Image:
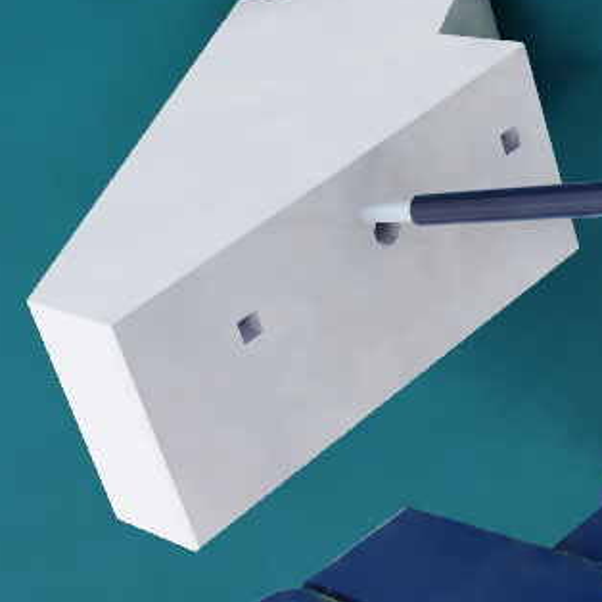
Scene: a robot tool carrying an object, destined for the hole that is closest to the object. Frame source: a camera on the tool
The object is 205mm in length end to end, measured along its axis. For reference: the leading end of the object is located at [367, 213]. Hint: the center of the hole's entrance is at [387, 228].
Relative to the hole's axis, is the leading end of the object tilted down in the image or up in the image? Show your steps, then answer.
Leading end at [367, 213]
30 mm back along its center line: [538, 202]
If it were straight, that would be at [536, 248]
The difference has a component of 44.9 px up in the image
At about 8.39 px/mm, that's 44.9 / 8.39 = 5.4 mm
Its tail end leans asin(5.4 / 30) = 10° that way, so its leading end points down in the image
Answer: down

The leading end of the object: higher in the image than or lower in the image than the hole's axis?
higher

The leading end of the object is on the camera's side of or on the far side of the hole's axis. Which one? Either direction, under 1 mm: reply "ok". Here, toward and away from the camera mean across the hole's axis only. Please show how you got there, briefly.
Leading end at [367, 213], hole at [387, 228]
Gap along the axis ≈ 2.6 mm
Pushed straight in, it lands at [353, 211]
Its miss has a component of 36.6 px towards the camera
Scale that way ≈ 5.48 px/mm
Offset = 36.6 / 5.48 = 6.7 mm
Answer: camera's side

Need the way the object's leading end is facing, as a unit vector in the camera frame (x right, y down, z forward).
[-0.70, 0.04, 0.72]

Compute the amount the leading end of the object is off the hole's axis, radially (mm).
6.8
